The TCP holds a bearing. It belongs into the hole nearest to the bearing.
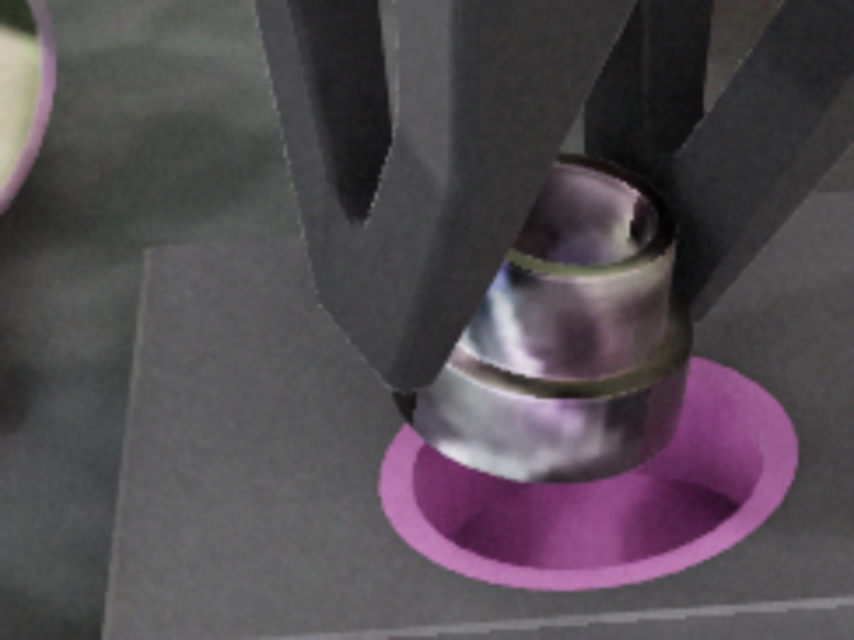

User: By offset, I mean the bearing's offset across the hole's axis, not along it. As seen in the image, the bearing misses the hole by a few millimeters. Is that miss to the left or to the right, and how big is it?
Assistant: To the left, 4 mm

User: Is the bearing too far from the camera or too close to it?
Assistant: Too far from the camera, by 2 mm.

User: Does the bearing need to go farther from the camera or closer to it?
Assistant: Closer to the camera, by 2 mm.

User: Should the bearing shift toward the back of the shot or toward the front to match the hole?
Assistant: Toward the front

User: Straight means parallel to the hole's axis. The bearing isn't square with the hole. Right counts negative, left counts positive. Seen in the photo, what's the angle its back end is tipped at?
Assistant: -13.1°

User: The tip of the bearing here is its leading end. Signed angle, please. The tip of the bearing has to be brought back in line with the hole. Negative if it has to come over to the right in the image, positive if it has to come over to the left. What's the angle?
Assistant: -13.1°

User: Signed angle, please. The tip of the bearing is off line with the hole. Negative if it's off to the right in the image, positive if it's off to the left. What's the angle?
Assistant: 13.1°

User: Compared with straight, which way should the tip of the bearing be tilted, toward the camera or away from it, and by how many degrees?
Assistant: Toward the camera, 2.3°

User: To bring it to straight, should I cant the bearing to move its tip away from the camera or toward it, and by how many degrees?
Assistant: Tip toward the camera, 2.3°

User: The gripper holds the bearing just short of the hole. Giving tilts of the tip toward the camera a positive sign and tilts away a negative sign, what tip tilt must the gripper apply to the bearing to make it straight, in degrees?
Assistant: +2.3°
